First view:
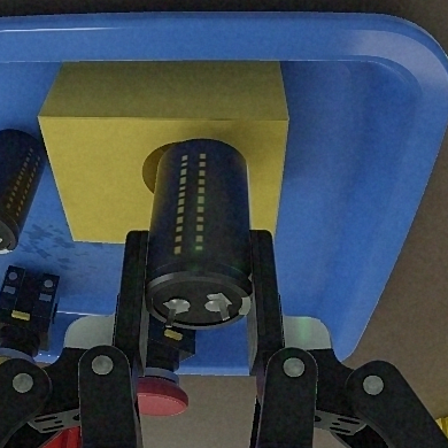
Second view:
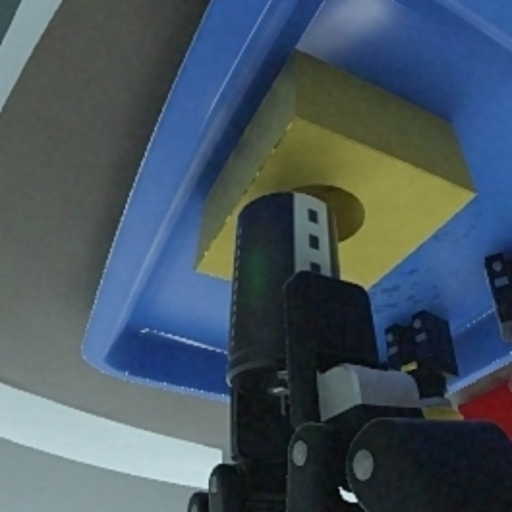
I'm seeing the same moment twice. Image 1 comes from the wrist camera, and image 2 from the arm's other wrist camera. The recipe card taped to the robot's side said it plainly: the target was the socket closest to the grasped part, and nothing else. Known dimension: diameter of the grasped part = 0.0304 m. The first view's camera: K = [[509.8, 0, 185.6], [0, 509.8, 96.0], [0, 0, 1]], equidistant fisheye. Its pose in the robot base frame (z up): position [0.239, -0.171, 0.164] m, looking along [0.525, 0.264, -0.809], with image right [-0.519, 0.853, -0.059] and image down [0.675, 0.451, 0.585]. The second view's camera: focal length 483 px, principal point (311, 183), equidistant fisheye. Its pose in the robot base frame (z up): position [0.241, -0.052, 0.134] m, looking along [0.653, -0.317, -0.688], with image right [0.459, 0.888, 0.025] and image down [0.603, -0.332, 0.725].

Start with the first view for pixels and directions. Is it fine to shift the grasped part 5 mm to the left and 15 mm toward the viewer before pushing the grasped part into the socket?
Not yet. That move goes the wrong way. Move the grasped part 5 mm to the left and 15 mm away from the viewer. Then push it straight in.
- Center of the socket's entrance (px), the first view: (187, 175)
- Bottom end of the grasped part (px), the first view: (203, 170)
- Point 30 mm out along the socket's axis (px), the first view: (181, 238)
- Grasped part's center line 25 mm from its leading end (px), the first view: (200, 228)
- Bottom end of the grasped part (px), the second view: (286, 223)
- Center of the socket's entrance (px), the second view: (316, 218)
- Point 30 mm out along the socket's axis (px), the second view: (319, 293)
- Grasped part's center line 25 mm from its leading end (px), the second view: (286, 293)
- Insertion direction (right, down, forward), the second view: [-0.03, -0.73, 0.69]
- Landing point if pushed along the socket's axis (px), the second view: (286, 193)
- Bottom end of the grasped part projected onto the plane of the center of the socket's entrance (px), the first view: (204, 146)
